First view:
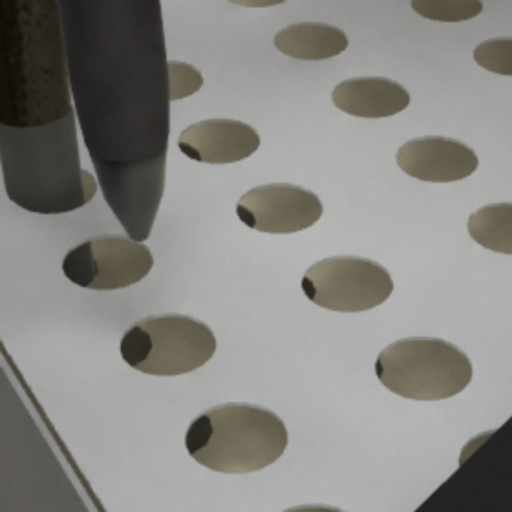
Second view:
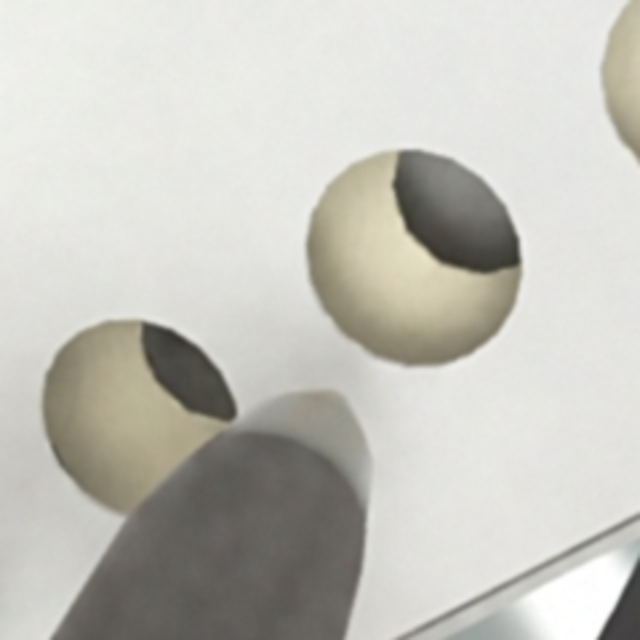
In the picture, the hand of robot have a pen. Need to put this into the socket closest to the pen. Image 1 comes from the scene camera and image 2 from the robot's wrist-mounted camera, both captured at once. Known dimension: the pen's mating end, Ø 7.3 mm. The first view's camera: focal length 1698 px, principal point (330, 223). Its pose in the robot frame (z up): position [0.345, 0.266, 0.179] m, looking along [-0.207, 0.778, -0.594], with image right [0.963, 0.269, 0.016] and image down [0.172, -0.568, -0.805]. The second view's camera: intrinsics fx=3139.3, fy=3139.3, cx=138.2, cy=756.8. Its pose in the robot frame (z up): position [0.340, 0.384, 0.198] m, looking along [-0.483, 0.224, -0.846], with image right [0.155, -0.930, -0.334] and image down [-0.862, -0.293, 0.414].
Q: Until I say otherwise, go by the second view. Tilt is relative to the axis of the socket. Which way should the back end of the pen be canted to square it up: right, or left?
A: It should be canted left.
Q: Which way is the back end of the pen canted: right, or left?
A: It's canted right.
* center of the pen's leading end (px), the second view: (328, 411)
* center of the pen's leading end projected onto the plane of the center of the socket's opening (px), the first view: (146, 344)
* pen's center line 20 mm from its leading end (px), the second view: (236, 577)
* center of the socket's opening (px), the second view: (412, 260)
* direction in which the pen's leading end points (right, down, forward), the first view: [0.02, 0.75, 0.66]
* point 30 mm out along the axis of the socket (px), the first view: (157, 141)
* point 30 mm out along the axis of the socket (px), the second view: (237, 448)
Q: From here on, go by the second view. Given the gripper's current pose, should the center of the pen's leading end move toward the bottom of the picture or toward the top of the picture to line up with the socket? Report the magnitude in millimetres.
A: up, 3 mm
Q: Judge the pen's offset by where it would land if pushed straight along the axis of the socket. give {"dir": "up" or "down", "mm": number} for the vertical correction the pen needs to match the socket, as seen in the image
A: {"dir": "up", "mm": 3}
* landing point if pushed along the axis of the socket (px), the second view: (418, 308)
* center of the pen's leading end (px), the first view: (139, 235)
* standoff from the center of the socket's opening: 17 mm
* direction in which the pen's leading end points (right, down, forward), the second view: [0.25, -0.45, 0.86]
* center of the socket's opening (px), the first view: (168, 344)
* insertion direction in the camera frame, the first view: [-0.02, 0.80, 0.59]
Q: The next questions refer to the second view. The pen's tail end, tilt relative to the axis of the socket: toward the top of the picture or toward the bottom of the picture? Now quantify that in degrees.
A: down, 2°
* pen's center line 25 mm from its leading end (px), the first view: (117, 61)
